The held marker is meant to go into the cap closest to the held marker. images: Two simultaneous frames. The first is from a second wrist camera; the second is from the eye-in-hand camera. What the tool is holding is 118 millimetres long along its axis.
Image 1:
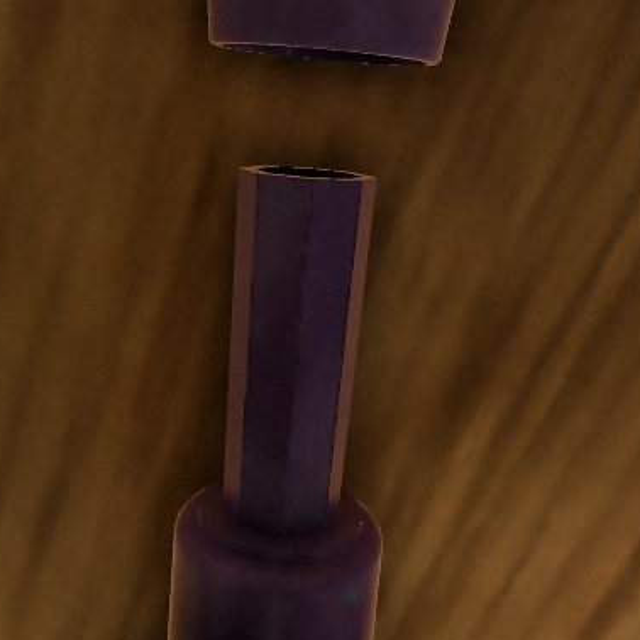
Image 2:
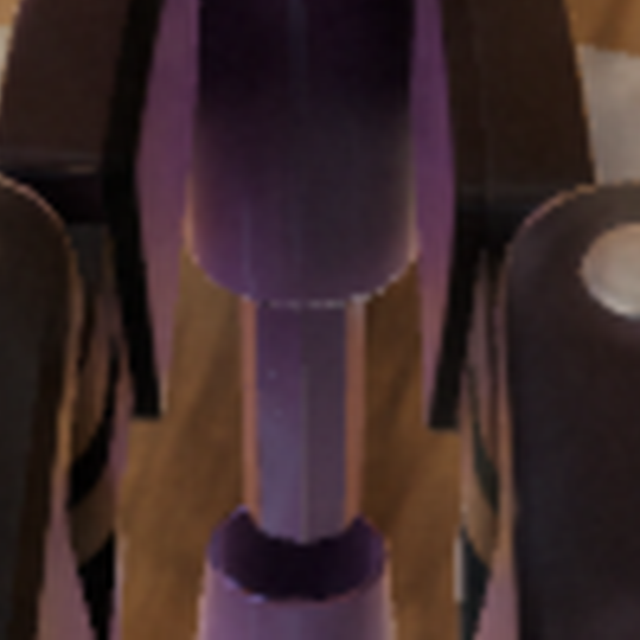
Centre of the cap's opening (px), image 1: (323, 54)
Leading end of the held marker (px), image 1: (307, 172)
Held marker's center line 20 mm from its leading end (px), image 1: (285, 447)
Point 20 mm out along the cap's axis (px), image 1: (293, 348)
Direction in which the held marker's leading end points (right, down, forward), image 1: [0.07, -0.93, -0.37]
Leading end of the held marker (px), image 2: (302, 505)
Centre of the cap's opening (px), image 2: (297, 549)
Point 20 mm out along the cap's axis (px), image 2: (302, 370)
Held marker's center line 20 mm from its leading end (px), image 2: (302, 315)
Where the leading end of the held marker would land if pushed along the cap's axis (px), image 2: (301, 565)
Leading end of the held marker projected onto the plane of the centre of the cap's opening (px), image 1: (320, 52)
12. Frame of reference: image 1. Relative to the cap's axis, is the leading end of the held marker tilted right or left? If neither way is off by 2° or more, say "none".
none
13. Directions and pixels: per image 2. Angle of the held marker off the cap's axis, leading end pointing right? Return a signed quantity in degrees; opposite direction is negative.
1.1
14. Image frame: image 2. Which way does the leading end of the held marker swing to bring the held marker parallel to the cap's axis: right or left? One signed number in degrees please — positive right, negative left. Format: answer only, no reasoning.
-1.1
